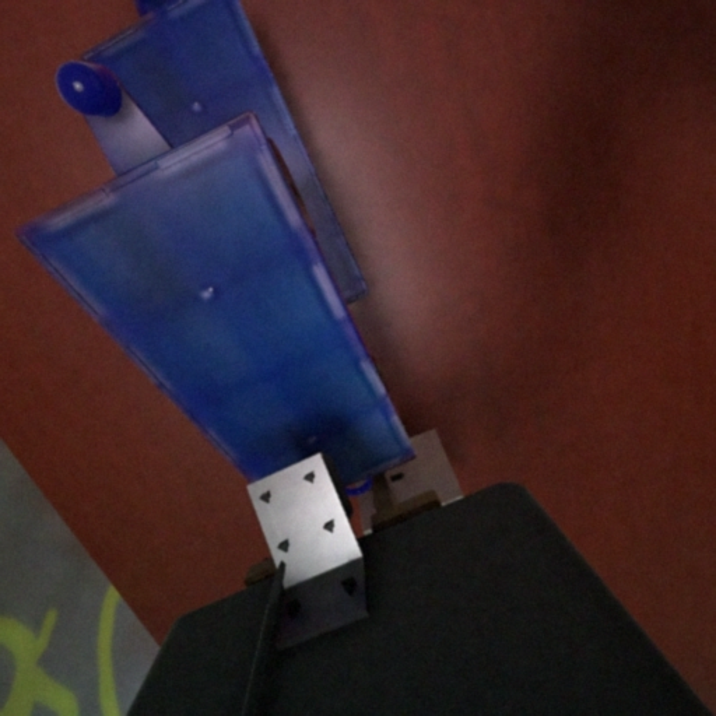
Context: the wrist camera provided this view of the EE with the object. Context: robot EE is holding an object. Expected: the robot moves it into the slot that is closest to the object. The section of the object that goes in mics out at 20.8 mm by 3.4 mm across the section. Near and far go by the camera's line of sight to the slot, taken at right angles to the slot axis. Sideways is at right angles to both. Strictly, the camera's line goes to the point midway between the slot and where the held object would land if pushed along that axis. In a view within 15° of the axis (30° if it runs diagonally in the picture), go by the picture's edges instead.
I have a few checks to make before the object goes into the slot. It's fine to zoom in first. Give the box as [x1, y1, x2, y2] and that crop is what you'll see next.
[270, 390, 460, 580]
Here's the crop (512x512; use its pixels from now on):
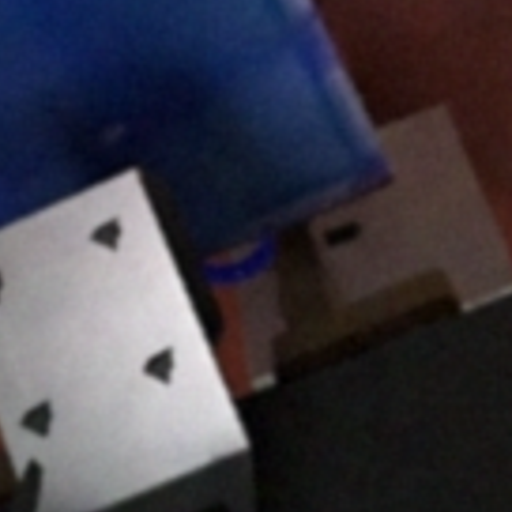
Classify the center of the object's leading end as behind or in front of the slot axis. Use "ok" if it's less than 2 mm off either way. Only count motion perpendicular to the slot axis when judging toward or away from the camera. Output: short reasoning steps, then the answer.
Leading end at [246, 275], slot at [309, 246]
Gap along the axis ≈ 17.2 mm
Pushed straight in, it lands at [274, 318]
Its miss has a component of 38.4 px toward the viewer
Scale that way ≈ 3.92 px/mm
Offset = 38.4 / 3.92 = 9.8 mm
Answer: in front
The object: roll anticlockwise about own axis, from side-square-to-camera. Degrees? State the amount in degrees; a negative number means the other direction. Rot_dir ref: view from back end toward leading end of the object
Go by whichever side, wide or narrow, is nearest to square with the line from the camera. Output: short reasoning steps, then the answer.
Across its leading end, its midline runs from [222, 285] to [270, 266]
Square to the camera, that would run from [224, 292] to [267, 259]
So it's rolled about 19° clockwise
Answer: -19
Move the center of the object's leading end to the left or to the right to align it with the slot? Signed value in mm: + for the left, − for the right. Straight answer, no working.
-14.6
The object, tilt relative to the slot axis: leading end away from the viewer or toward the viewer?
toward
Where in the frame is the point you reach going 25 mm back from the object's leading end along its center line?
[197, 203]
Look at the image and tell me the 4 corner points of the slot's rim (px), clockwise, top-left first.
[263, 255], [352, 222], [356, 237], [266, 271]
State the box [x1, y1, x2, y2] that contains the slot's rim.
[263, 222, 356, 271]
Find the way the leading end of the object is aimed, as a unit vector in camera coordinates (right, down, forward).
[0.37, 0.75, 0.55]
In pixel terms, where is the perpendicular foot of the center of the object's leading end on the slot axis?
[283, 203]
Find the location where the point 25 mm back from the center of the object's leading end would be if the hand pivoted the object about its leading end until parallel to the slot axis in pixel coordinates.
[198, 206]
